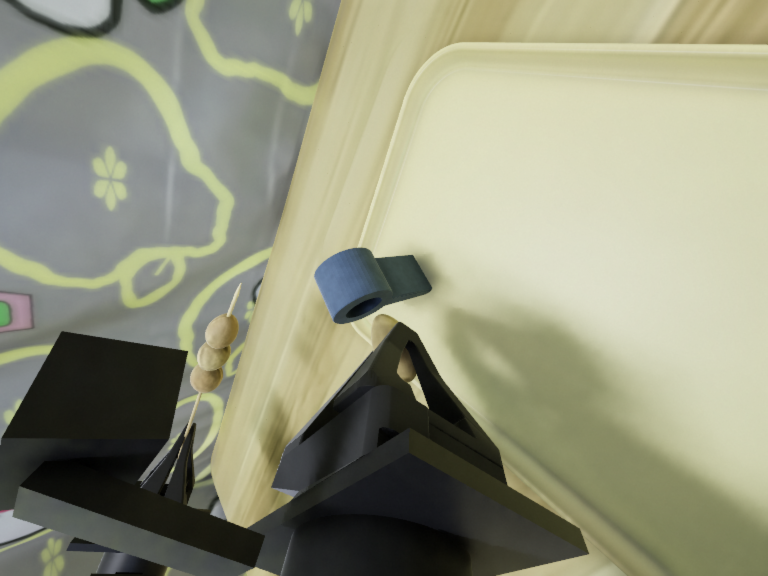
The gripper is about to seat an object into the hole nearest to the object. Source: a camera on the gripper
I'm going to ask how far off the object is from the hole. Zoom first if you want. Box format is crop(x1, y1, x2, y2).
crop(300, 220, 450, 370)
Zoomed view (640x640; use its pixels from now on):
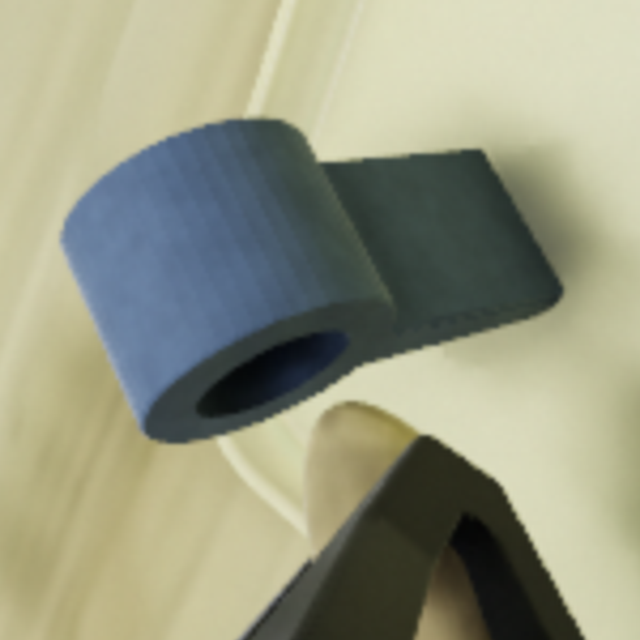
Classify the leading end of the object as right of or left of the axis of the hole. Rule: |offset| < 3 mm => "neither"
right
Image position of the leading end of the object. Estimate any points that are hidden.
(333, 406)
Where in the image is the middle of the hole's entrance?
(272, 374)
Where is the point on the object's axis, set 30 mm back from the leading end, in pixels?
(430, 602)
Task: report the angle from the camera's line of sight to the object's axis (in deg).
76 degrees
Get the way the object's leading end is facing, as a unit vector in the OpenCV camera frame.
[-0.44, -0.85, 0.31]
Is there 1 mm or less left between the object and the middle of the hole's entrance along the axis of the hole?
no
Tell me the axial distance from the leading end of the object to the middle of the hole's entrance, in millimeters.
9.9 mm
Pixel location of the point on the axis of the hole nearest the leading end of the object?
(301, 433)
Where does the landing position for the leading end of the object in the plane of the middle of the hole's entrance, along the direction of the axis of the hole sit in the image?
(303, 346)
